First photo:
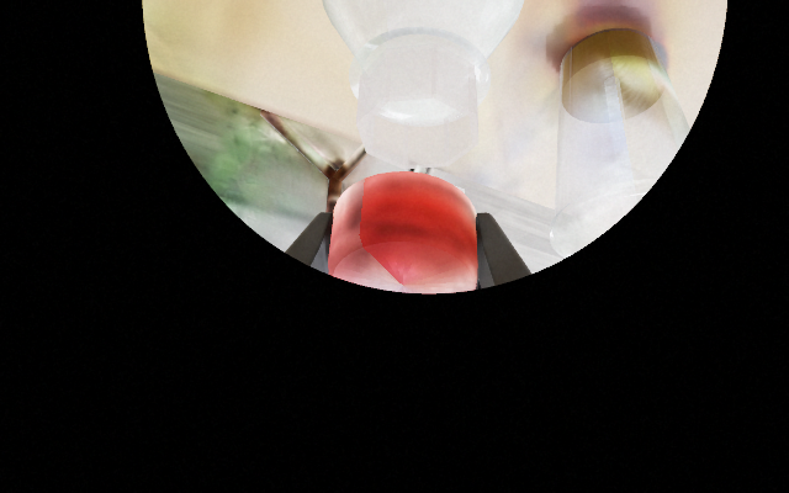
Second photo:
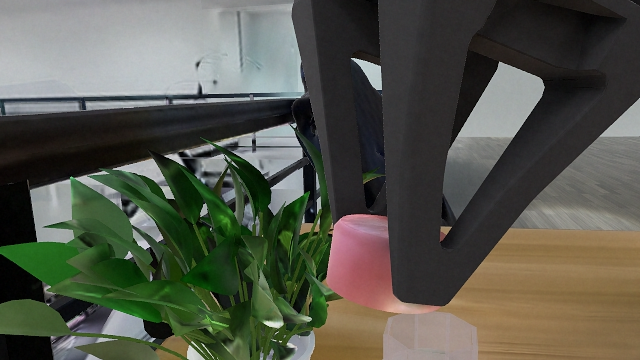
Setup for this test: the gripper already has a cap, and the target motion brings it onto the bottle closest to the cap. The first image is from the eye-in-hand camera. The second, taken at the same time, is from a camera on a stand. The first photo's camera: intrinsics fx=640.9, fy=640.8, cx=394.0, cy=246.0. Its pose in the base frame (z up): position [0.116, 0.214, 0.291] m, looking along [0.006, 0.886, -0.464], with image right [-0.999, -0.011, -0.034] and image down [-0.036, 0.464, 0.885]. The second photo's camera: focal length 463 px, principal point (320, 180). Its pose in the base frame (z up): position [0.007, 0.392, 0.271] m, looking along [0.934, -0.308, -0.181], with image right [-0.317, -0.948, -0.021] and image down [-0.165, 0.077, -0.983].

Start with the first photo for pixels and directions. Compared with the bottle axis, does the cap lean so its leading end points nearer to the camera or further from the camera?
Further
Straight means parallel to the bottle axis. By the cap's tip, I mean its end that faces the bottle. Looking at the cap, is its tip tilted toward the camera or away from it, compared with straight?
away
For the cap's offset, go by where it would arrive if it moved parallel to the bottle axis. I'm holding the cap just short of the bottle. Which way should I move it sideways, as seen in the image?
Right.
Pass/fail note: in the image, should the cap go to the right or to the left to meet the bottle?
To the right
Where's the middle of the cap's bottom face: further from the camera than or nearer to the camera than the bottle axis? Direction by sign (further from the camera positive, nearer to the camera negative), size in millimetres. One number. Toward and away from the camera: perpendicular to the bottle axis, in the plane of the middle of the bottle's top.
13.5
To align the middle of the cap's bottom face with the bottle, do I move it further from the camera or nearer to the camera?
Nearer
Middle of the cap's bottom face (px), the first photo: (405, 222)
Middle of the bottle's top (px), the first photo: (417, 134)
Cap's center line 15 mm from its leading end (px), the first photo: (403, 277)
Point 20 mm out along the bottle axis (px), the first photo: (416, 214)
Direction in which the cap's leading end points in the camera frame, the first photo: [0.03, -0.79, 0.61]
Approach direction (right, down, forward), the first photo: [0.03, -0.88, 0.46]
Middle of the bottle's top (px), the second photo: (430, 330)
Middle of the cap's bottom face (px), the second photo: (384, 288)
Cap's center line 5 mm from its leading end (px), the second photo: (387, 270)
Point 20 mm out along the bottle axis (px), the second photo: (431, 264)
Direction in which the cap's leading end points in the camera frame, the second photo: [-0.15, 0.98, 0.13]
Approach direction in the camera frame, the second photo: [0.02, 0.98, 0.18]
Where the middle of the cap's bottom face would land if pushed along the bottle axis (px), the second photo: (383, 335)
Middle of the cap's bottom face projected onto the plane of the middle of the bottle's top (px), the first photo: (406, 169)
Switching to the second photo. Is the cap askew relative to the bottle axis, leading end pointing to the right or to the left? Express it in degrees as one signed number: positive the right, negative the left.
-9.0
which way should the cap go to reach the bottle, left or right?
right
